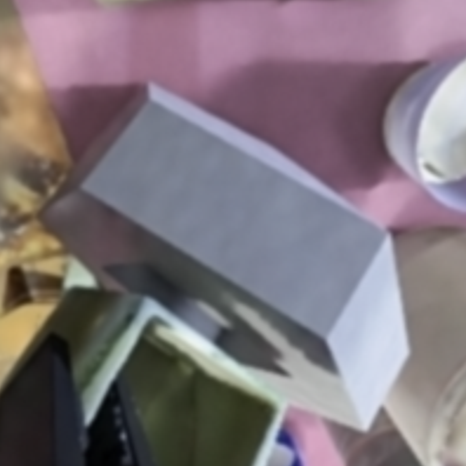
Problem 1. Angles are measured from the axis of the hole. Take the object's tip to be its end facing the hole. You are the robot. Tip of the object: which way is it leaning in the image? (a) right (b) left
b

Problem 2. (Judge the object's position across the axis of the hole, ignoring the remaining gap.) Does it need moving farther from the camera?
Yes.
